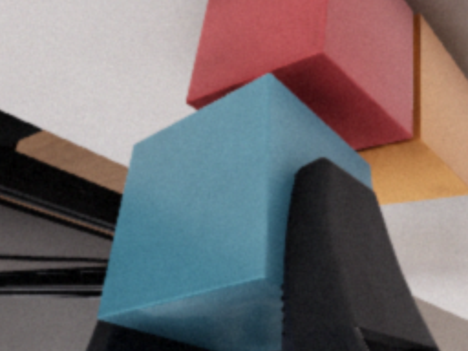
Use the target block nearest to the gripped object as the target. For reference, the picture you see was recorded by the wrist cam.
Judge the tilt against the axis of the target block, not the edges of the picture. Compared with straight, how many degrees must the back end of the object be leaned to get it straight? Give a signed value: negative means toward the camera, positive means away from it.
+9°
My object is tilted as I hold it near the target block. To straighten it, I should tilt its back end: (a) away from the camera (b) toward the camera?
a
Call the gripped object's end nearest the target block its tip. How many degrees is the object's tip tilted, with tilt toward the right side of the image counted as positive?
-5°
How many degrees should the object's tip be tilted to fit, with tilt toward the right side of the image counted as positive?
5°
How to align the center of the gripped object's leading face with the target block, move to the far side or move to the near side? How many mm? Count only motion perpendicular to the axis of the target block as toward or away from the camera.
Far side, 0.1 mm
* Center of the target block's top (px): [299, 121]
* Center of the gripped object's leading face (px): [254, 153]
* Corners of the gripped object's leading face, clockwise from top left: [132, 143], [269, 70], [372, 163], [244, 207]
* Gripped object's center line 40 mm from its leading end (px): [246, 329]
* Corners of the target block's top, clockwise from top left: [182, 103], [322, 50], [414, 139], [284, 166]
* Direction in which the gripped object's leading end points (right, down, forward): [0.04, -0.85, 0.53]
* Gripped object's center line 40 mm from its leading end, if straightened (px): [228, 332]
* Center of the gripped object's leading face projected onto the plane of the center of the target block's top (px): [259, 116]
